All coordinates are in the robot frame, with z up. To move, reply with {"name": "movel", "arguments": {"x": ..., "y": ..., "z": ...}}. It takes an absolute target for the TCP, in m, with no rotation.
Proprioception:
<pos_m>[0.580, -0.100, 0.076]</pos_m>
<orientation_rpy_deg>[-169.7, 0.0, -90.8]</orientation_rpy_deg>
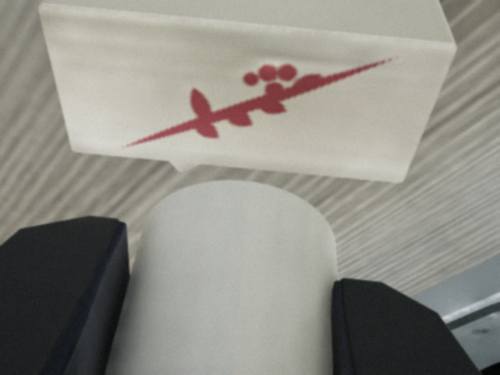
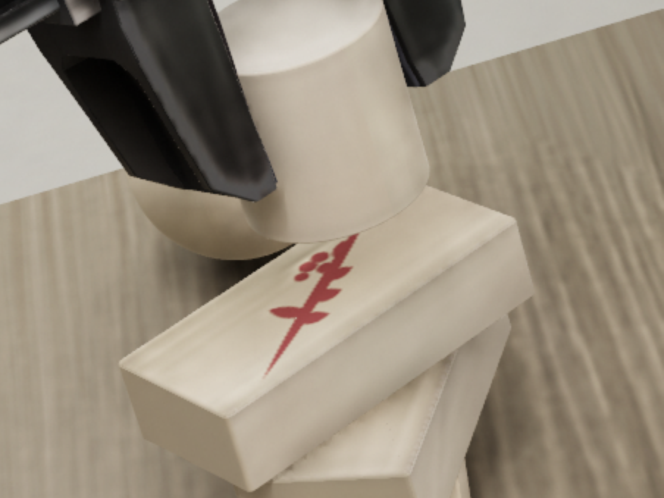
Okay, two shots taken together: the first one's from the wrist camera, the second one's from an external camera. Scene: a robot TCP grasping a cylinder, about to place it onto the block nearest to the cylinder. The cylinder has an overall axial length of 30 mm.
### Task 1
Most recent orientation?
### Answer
[-169.7, 0.0, -90.8]
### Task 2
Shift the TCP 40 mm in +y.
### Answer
{"name": "movel", "arguments": {"x": 0.580, "y": -0.060, "z": 0.076}}
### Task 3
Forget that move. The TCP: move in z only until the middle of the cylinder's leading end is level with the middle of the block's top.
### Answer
{"name": "movel", "arguments": {"x": 0.580, "y": -0.100, "z": 0.056}}
